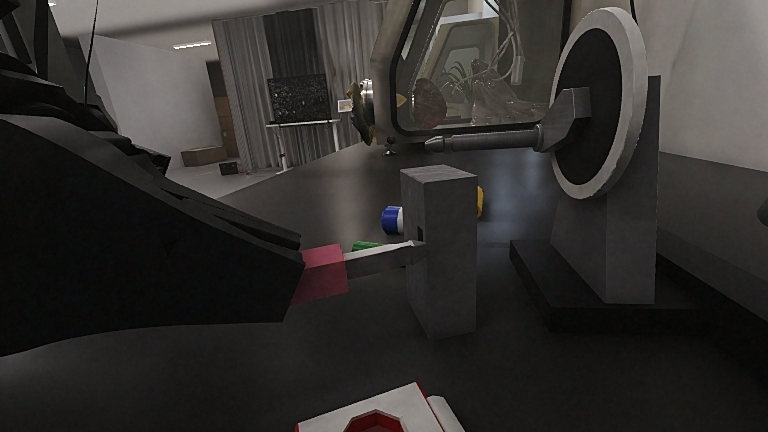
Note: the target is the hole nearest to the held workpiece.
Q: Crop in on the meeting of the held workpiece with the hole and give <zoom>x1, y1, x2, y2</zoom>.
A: <zoom>330, 180, 450, 300</zoom>
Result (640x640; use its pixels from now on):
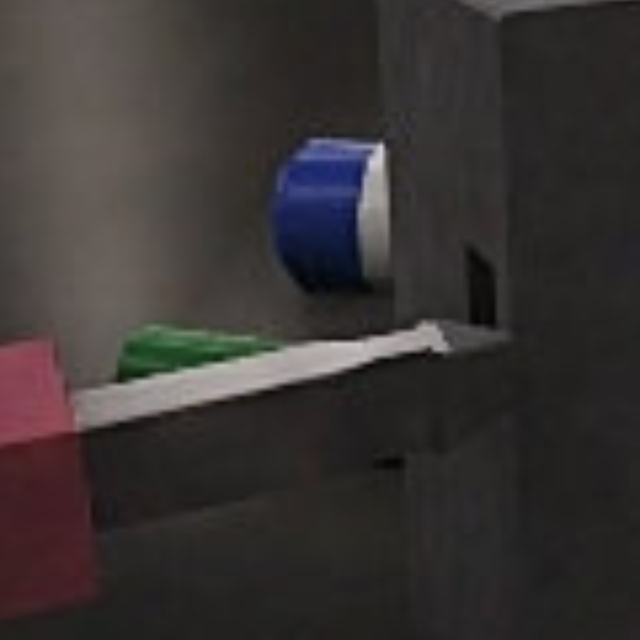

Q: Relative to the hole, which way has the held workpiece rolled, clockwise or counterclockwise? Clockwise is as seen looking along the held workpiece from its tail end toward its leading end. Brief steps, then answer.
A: Across its leading end, its midline runs from [510, 408] to [513, 331]
Matched to the hole, that would run from [514, 413] to [508, 326]
So it's rolled about 13° clockwise
Final answer: Clockwise

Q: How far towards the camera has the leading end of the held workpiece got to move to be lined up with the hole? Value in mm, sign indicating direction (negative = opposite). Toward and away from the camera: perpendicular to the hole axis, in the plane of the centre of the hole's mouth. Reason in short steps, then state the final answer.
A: Leading end at [511, 370], hole at [482, 322]
Gap along the axis ≈ 0.5 mm
Pushed straight in, it lands at [518, 369]
Its miss has a component of 26.5 px towards the camera
Scale that way ≈ 3.61 px/mm
Offset = 26.5 / 3.61 = 7.3 mm
Final answer: -7.3

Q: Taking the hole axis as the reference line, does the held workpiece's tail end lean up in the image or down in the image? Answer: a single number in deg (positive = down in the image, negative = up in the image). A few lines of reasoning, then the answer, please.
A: Leading end at [511, 370]
30 mm back along its center line: [144, 450]
If it were straight, that would be at [139, 432]
The difference has a component of 17.9 px down in the image
At about 13.26 px/mm, that's 17.9 / 13.26 = 1.3 mm
Its tail end leans asin(1.3 / 30) = 2° that way, so its leading end points up in the image
Final answer: 2

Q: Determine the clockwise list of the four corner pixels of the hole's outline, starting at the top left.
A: [465, 239], [494, 267], [500, 405], [471, 372]

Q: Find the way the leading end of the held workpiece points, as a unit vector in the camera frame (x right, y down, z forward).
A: [0.96, -0.18, 0.23]

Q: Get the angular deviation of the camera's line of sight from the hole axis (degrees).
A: 73°

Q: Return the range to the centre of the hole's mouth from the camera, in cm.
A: 14.3 cm
